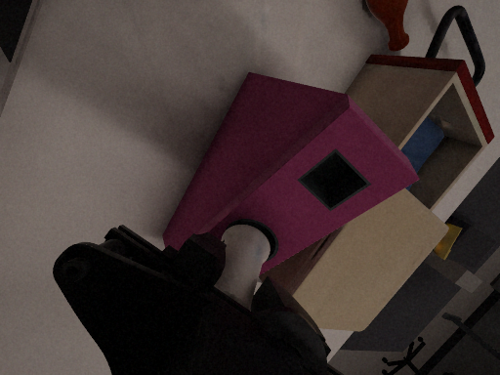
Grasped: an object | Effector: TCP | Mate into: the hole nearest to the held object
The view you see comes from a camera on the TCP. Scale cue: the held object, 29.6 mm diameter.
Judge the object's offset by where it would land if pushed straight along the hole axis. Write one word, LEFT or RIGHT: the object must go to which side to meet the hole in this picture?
RIGHT

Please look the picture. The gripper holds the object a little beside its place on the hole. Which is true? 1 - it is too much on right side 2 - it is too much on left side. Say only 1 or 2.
2

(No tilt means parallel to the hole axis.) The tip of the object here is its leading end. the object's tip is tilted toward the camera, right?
no
